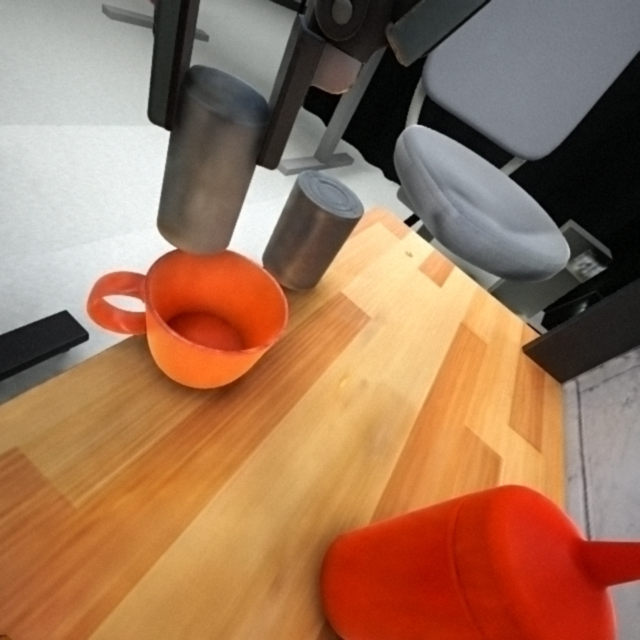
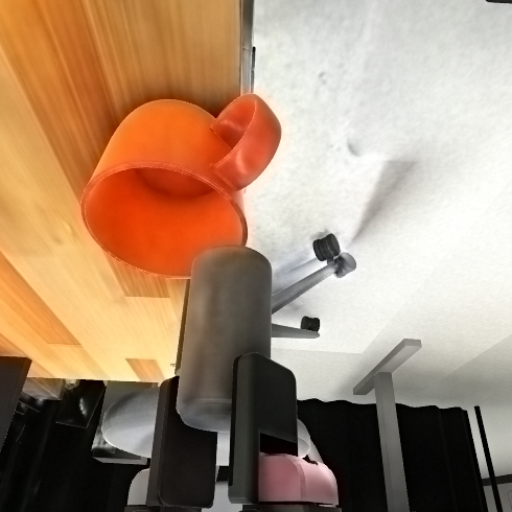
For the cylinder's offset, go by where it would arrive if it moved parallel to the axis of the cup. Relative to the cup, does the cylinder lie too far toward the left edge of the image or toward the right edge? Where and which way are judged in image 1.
It lies too far toward the left edge.
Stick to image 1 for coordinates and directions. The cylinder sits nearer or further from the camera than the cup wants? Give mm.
Further, 17.1 mm.
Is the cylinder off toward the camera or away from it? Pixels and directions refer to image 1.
away
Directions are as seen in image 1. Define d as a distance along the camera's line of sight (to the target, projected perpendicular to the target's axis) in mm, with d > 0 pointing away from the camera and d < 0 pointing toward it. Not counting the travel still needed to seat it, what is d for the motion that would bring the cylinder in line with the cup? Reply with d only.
-17.1
